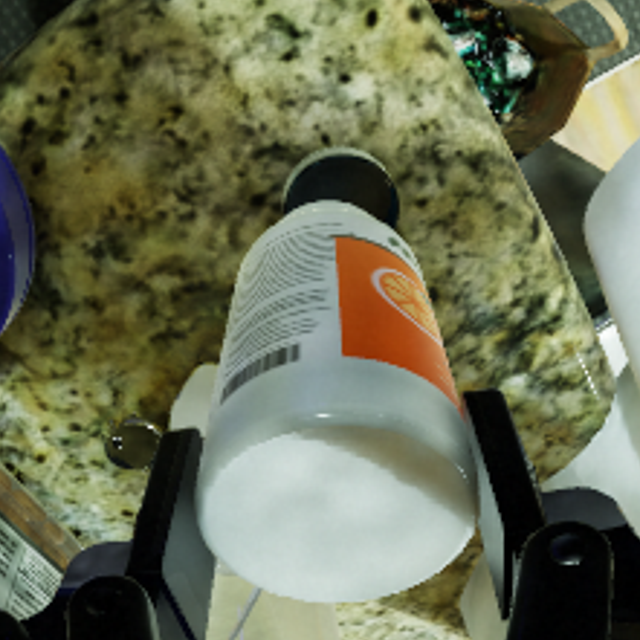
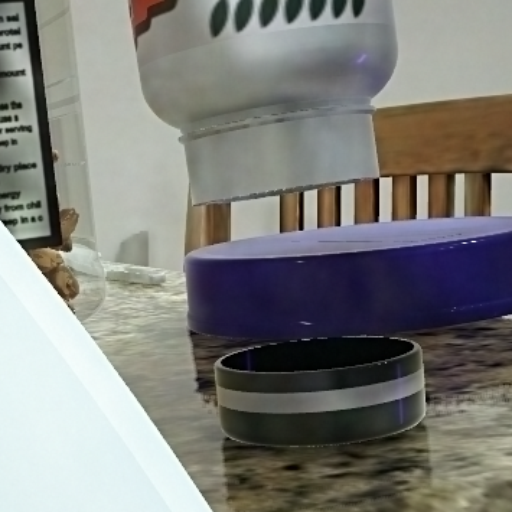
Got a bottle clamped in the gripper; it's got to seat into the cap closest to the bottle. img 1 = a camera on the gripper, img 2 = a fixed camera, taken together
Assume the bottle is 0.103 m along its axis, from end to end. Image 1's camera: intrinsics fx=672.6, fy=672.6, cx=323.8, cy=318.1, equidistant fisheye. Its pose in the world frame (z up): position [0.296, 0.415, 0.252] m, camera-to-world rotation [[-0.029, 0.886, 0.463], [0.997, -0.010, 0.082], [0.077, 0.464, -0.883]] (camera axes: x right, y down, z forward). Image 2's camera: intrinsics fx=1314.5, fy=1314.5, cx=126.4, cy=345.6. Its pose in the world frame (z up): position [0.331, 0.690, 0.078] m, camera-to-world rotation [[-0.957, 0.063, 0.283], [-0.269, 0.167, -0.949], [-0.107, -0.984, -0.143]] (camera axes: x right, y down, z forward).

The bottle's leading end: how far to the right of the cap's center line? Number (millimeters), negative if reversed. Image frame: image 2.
-3.2

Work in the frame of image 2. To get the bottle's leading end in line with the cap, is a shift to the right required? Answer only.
Yes

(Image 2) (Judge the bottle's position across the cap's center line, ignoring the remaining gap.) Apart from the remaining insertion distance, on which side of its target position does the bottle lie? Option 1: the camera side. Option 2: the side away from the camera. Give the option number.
2

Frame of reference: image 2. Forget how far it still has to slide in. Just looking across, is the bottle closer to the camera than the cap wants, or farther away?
farther away

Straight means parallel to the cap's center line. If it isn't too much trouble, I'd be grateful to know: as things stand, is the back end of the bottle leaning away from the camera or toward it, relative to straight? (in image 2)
Away

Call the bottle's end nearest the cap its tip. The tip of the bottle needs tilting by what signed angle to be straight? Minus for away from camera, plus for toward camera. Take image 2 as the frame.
-4°

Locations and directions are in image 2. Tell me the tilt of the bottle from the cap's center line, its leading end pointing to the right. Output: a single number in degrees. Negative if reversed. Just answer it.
3

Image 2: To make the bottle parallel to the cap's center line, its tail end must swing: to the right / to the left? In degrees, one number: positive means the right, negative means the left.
3
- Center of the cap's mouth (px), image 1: (342, 211)
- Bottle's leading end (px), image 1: (328, 258)
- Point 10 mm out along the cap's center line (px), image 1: (345, 221)
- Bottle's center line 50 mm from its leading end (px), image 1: (332, 352)
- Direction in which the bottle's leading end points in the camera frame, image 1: [-0.01, -0.51, 0.86]
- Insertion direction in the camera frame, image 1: [-0.08, -0.46, 0.88]
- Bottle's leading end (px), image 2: (285, 191)
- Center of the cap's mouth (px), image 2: (316, 353)
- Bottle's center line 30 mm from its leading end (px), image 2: (264, 38)
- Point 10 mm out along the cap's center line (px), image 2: (311, 302)
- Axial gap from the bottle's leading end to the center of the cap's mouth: 31.3 mm
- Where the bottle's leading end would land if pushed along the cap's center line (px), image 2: (299, 348)
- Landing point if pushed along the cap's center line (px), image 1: (320, 223)

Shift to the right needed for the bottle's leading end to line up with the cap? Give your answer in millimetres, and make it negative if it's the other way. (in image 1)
8.1

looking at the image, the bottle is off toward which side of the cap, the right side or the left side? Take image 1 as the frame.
the left side

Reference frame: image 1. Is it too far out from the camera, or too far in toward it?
Too far out from the camera, 2.2 mm.

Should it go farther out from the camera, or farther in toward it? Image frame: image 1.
Farther in toward the camera, 2.2 mm.
